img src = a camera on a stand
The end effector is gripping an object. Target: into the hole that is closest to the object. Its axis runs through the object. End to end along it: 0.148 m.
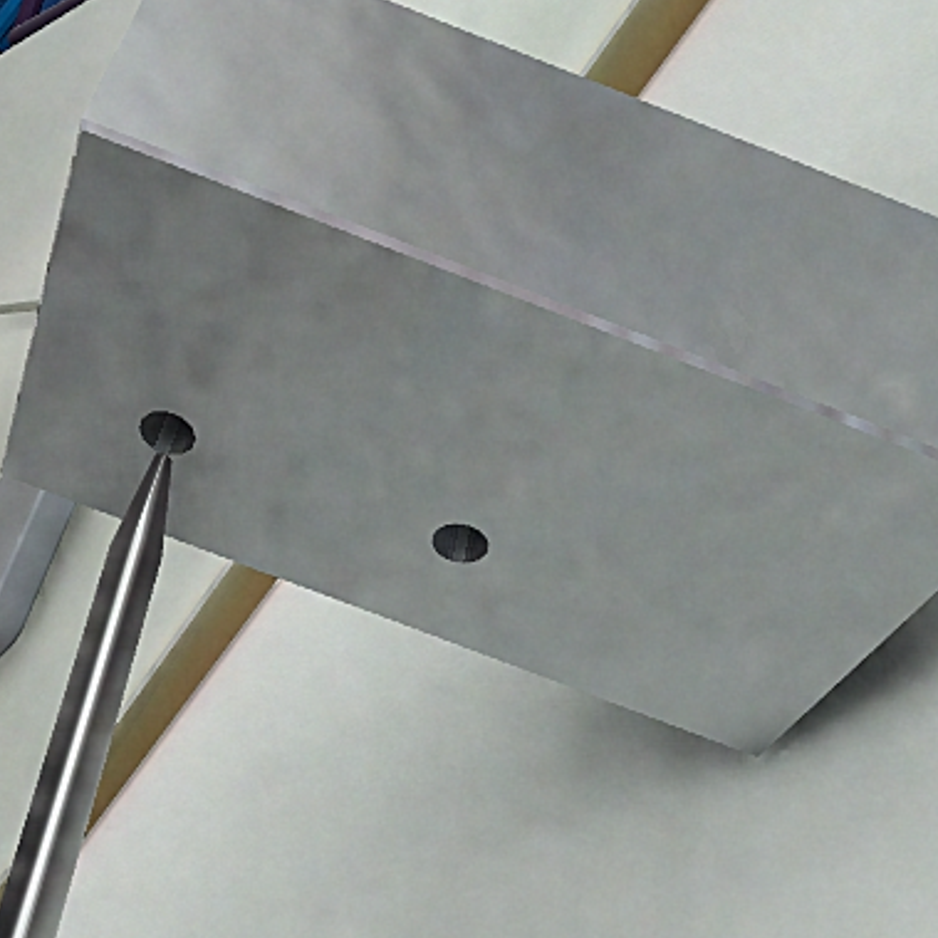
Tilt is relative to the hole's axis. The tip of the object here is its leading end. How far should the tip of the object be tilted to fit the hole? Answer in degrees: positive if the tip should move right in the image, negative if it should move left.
+3.3°
